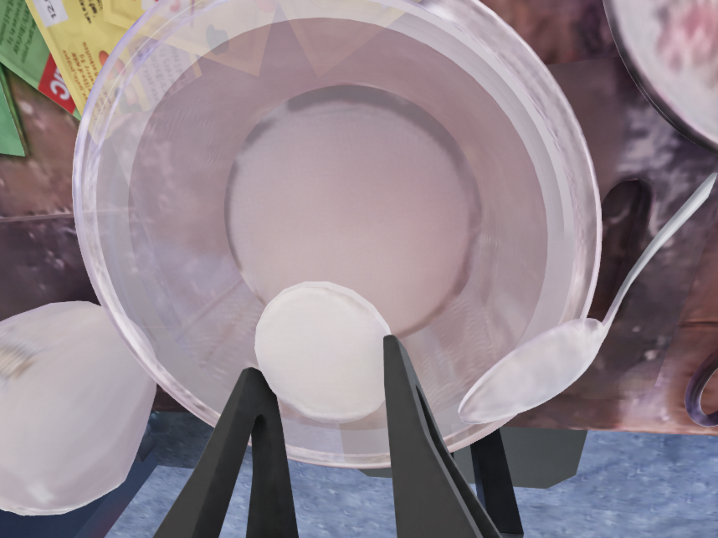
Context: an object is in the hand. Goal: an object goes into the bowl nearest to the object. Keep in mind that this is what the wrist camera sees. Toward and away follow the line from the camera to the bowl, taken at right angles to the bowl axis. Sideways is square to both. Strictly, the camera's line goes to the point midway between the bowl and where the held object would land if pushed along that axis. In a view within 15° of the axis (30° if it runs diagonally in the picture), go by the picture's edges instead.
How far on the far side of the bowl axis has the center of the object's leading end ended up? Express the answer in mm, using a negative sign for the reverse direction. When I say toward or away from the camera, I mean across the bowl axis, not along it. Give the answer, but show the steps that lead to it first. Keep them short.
Leading end at (326,353), bowl at (315,293)
Gap along the axis ≈ 14.3 mm
Pushed straight in, it lands at (335,331)
Its miss has a component of 26.6 px away from the camera
Scale that way ≈ 2.38 px/mm
Offset = 26.6 / 2.38 = 11.2 mm
Final answer: 11.2

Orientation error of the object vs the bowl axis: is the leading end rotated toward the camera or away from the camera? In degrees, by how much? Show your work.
Leading end at (326,353)
10 mm back along its center line: (320,371)
If it were straight, that would be at (319,371)
The difference has a component of 0.6 px toward the camera
At about 2.5 px/mm, that's 0.6 / 2.5 = 0.2 mm
Its back end leans asin(0.2 / 10) = 1° that way, so its leading end points away from the camera
Final answer: away, 1°
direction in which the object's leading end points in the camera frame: [0.15, -0.47, 0.87]
